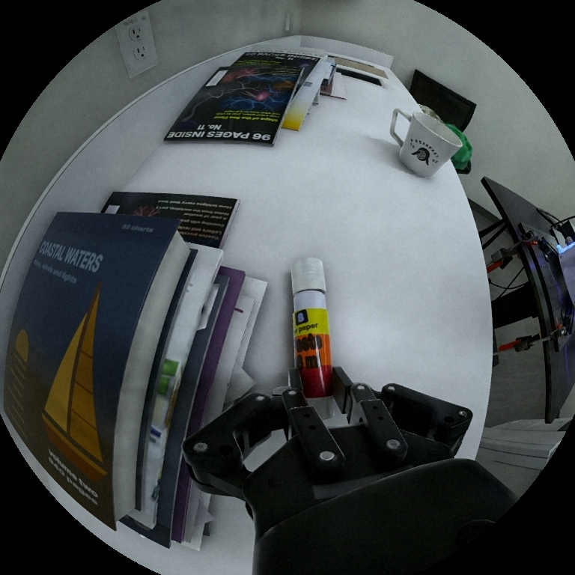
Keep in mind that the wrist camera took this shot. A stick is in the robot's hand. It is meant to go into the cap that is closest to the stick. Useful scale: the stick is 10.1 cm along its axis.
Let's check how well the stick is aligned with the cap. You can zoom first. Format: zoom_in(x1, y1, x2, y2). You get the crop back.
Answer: zoom_in(200, 260, 380, 440)
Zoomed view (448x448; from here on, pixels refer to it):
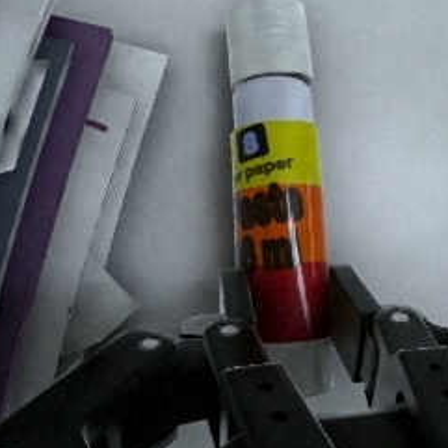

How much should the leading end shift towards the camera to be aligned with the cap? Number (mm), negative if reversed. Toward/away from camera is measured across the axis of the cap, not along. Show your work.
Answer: Leading end at (271, 88), cap at (272, 85)
Gap along the axis ≈ 1.3 mm
Pushed straight in, it lands at (271, 84)
Its miss has a component of 1.3 px towards the camera
Scale that way ≈ 0.86 px/mm
Offset = 1.3 / 0.86 = 1.5 mm
So: -1.5
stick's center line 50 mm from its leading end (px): (280, 233)
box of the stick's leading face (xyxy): [236, 74, 306, 100]
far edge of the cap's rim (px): (273, 96)
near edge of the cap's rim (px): (271, 73)
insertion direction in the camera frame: [-0.06, -0.94, 0.34]
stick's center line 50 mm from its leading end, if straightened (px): (284, 234)
